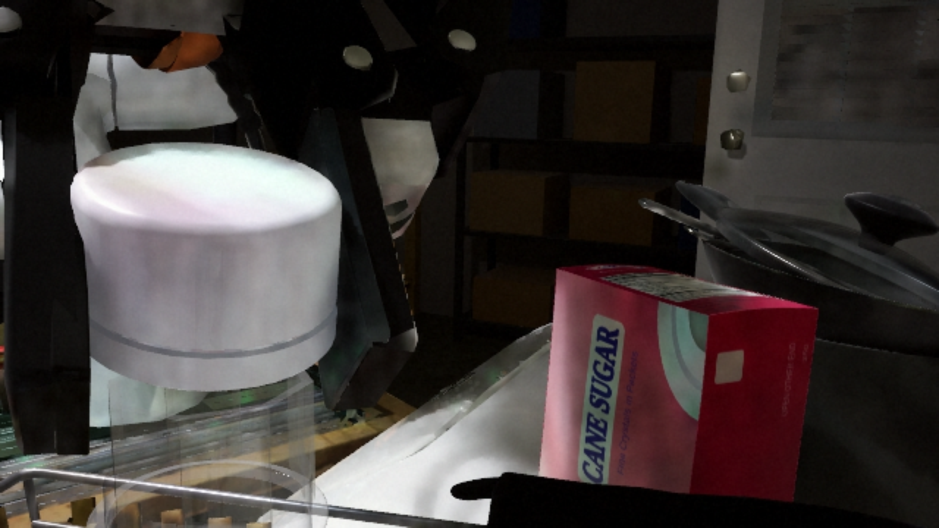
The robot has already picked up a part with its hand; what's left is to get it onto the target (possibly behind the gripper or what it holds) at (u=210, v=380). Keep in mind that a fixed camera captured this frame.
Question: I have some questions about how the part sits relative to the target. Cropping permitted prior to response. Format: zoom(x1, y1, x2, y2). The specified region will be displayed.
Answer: zoom(10, 58, 480, 528)
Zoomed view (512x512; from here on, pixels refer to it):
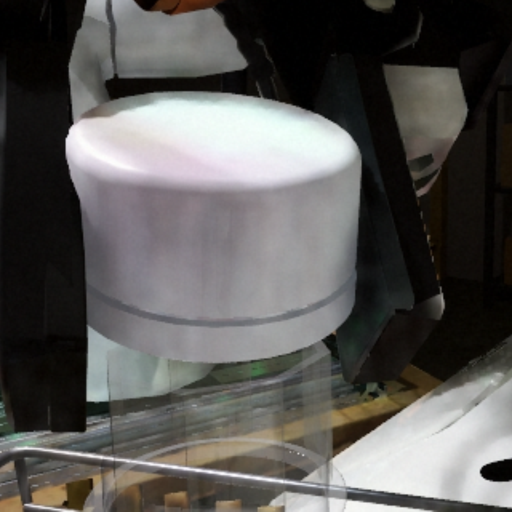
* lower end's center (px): x=218, y=288
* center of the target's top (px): x=218, y=351
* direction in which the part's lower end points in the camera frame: [-0.16, 0.90, 0.41]
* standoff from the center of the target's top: 8 mm
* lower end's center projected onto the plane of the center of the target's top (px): x=221, y=355
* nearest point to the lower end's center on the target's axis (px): x=215, y=284
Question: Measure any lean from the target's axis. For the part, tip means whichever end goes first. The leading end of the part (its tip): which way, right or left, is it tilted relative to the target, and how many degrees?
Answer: Left, 3.0°
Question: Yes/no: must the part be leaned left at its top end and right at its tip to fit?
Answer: yes
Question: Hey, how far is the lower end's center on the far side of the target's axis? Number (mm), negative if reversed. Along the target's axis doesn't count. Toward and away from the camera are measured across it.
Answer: -2
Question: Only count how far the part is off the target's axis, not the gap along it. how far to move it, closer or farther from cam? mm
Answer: farther, 2 mm
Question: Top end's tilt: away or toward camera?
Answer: toward
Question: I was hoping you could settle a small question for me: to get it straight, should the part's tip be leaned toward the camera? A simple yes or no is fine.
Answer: Yes
